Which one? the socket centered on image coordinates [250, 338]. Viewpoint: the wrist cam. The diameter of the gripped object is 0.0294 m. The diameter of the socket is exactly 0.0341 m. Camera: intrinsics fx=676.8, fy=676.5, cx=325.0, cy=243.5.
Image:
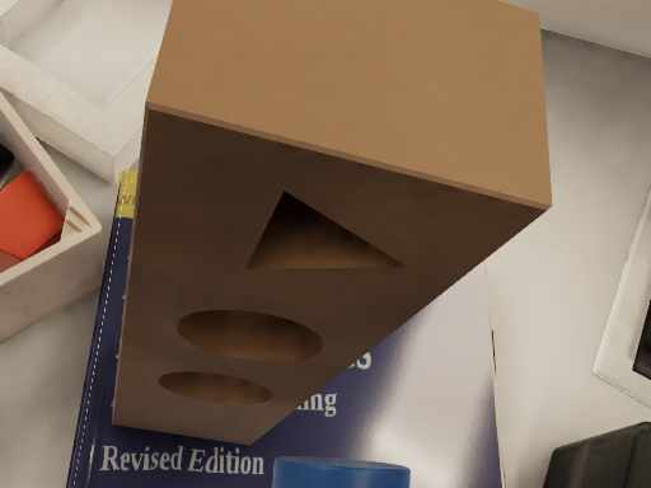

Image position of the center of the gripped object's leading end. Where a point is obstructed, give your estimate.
(342,462)

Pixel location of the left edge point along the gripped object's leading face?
(274,457)

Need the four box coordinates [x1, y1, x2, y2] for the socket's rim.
[176, 309, 324, 361]

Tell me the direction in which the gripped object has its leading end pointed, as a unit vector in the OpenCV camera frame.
[0.07, -0.97, 0.25]

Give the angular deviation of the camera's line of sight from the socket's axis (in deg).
72°

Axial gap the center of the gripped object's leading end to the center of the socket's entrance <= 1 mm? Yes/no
no

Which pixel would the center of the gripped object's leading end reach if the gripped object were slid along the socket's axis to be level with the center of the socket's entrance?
(351,352)

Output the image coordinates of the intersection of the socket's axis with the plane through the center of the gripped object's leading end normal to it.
(233,448)

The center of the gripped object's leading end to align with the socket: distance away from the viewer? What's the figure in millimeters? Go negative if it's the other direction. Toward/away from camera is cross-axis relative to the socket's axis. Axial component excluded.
-2.1

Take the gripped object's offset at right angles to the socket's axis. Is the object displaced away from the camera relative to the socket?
Yes

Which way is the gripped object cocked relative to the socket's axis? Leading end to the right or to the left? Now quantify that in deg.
left, 2°

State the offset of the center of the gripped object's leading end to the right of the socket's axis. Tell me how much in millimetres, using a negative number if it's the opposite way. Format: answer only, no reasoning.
+23.6

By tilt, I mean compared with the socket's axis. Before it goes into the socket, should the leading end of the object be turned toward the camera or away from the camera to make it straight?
away

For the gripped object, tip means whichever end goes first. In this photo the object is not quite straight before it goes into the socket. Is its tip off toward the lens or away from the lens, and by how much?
Toward the lens, 13°
